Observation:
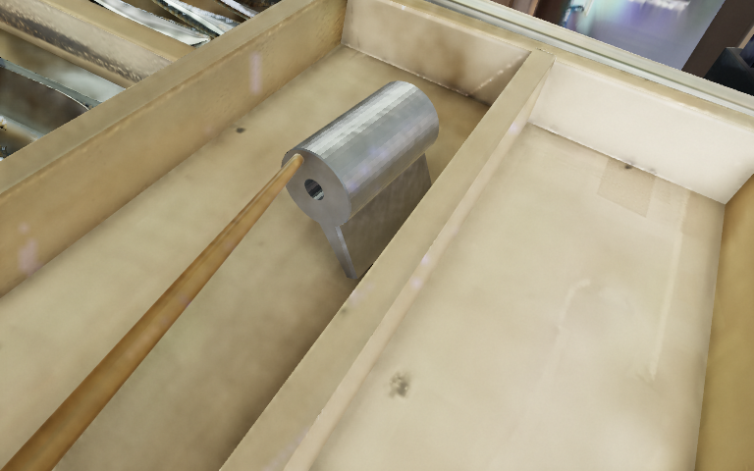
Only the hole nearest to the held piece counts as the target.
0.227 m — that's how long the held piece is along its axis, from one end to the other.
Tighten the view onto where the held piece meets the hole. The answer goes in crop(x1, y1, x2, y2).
crop(230, 120, 370, 260)
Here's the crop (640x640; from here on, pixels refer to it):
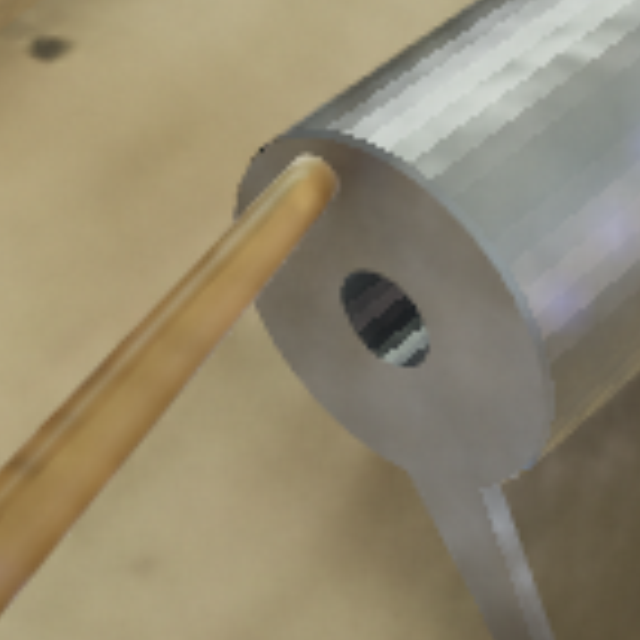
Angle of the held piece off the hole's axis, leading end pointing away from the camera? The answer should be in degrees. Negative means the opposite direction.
2
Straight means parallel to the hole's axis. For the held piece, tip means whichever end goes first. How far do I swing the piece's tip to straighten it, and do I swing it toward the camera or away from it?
2°, toward the camera
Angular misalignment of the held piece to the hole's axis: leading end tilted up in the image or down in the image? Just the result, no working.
up
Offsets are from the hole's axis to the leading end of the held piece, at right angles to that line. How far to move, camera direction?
5.0 mm away from the camera.
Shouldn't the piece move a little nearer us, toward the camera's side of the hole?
No
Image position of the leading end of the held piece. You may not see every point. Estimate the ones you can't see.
(317, 176)
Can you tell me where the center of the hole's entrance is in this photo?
(384, 319)
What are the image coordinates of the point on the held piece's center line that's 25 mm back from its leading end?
(69, 458)
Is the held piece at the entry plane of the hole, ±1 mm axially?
yes
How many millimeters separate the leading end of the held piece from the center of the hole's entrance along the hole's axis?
0.9 mm
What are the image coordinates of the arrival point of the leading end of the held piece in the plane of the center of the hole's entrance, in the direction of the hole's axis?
(327, 168)
